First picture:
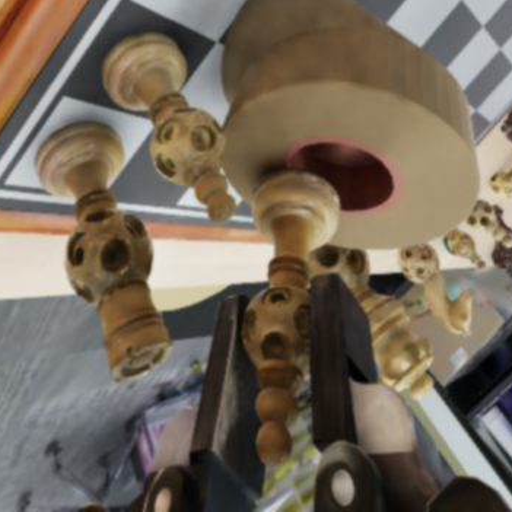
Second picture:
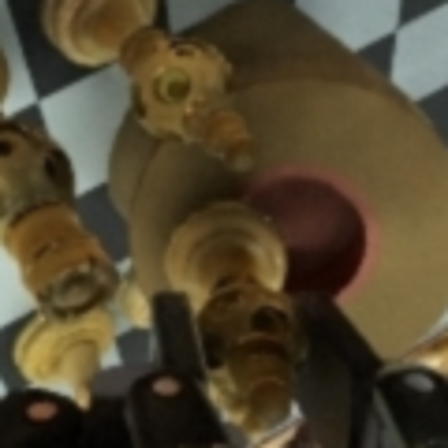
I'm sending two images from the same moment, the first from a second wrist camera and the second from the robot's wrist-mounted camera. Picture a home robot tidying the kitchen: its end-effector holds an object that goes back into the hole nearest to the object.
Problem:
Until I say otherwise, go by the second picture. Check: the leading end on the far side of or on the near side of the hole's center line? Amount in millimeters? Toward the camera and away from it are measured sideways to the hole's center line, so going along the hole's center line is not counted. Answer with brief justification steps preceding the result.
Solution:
The second picture: leading end at (224, 254), hole at (294, 243)
The first picture: leading end at (295, 198), hole at (338, 178)
Let g be the gap along the axis, d the offset away from the second picture's camera, and s the offset to the right in the second picture
s ≈ -16.4 mm
In the second picture it looks 1.4 mm out along the axis: 0.4 g + 0.91 d + 0.09 s = 1.4
In the first picture it looks 8.9 mm out along the axis: 0.8 g + 0.5 d - 0.33 s = 8.9
Solving: g = 3.3 mm, d = 1.7 mm
Answer: 1.7 mm to the far side
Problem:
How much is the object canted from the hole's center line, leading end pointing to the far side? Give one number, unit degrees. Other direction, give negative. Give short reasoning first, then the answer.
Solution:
If it were straight, the object would be seen about 24° from end-on
It's seen about 22° from end-on
Its back end leans 24 - 22 = 2° to the near side, so its leading end points to the far side
Answer: 2
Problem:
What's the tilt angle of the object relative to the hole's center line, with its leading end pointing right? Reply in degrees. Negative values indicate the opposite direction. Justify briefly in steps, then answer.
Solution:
Leading end at (224, 254)
50 mm back along its center line: (257, 355)
If it were straight, that would be at (212, 367)
The difference has a component of 45.1 px right
At about 5.57 px/mm, that's 45.1 / 5.57 = 8.1 mm
Its back end leans asin(8.1 / 50) = 9° that way, so its leading end points left
Answer: -9
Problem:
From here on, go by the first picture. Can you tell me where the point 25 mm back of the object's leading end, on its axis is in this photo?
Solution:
(289, 268)
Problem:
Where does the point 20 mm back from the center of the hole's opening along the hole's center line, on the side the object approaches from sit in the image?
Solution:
(330, 236)
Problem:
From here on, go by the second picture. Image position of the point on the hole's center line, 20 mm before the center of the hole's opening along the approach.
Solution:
(297, 280)
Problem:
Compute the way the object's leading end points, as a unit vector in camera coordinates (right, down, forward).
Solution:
[0.01, -0.33, 0.94]
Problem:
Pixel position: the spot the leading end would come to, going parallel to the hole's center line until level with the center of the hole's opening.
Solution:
(224, 249)
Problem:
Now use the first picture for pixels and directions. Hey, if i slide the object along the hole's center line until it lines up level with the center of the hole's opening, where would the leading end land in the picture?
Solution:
(297, 190)
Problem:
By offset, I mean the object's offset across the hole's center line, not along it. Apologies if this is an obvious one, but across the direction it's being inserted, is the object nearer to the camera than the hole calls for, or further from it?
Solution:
further
